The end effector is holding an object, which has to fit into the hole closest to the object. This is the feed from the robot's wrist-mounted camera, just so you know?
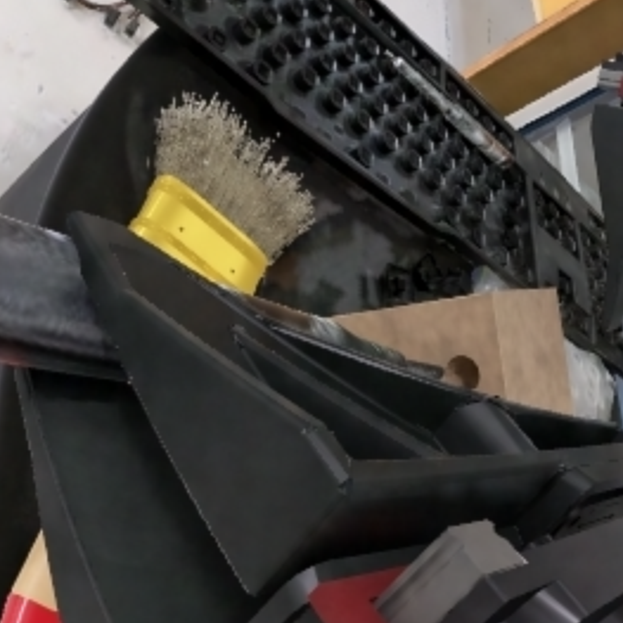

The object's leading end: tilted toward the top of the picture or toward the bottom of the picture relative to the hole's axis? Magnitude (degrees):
10° down
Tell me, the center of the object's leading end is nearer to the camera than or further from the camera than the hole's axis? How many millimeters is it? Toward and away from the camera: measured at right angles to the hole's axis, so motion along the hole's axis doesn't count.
0.3 mm further
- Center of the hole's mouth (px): x=462, y=375
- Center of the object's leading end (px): x=438, y=372
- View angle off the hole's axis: 33°
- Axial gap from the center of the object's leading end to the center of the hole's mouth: 12.0 mm
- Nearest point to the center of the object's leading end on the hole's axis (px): x=441, y=379
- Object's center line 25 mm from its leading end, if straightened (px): x=388, y=382
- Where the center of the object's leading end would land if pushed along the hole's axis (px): x=459, y=368
